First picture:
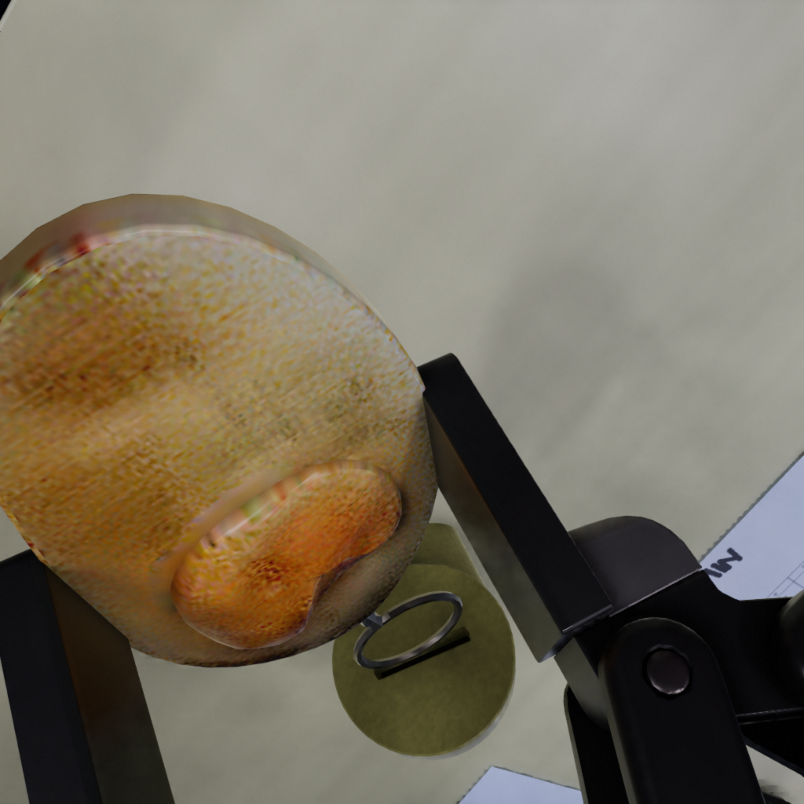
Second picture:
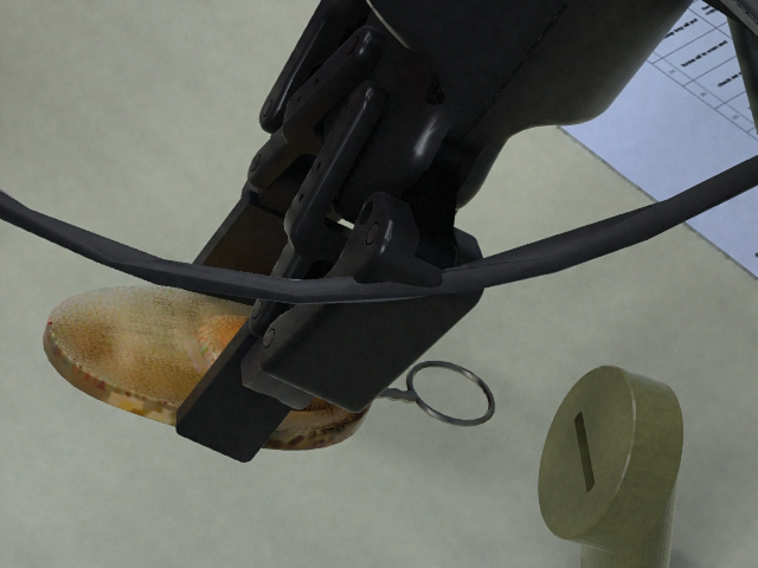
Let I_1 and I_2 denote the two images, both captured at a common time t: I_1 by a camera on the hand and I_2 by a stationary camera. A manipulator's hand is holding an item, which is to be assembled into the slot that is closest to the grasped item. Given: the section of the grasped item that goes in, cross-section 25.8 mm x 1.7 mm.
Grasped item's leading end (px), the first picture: (420, 650)
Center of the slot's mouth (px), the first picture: (421, 652)
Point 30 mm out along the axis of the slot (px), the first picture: (406, 628)
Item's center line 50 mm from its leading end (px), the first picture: (366, 555)
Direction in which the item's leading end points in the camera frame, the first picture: [0.21, 0.60, 0.77]
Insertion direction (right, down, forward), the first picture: [0.14, 0.50, 0.85]
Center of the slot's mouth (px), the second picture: (584, 451)
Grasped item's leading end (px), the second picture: (494, 401)
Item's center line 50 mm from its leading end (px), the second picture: (322, 370)
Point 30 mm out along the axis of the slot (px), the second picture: (491, 422)
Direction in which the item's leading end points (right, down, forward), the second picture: [0.94, 0.18, 0.30]
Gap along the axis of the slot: 32.9 mm
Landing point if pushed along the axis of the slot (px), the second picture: (596, 433)
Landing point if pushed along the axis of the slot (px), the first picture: (435, 675)

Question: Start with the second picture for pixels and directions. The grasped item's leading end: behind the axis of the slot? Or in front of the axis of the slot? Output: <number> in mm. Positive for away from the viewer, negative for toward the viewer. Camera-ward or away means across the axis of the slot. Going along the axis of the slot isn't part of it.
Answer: -3.5

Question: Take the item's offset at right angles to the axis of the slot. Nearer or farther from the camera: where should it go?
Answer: farther

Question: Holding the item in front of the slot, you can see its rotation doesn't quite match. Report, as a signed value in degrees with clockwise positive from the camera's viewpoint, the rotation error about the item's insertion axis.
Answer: -6 degrees

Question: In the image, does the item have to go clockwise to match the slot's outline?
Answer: Yes.

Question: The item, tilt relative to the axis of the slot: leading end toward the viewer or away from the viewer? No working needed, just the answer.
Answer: Toward

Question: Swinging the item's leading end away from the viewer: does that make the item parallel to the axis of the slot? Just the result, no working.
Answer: Yes

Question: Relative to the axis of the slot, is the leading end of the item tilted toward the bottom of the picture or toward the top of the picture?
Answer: Up

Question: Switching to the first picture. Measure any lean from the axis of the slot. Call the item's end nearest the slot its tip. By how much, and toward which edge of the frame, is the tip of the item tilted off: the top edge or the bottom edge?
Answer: 7° toward the bottom edge
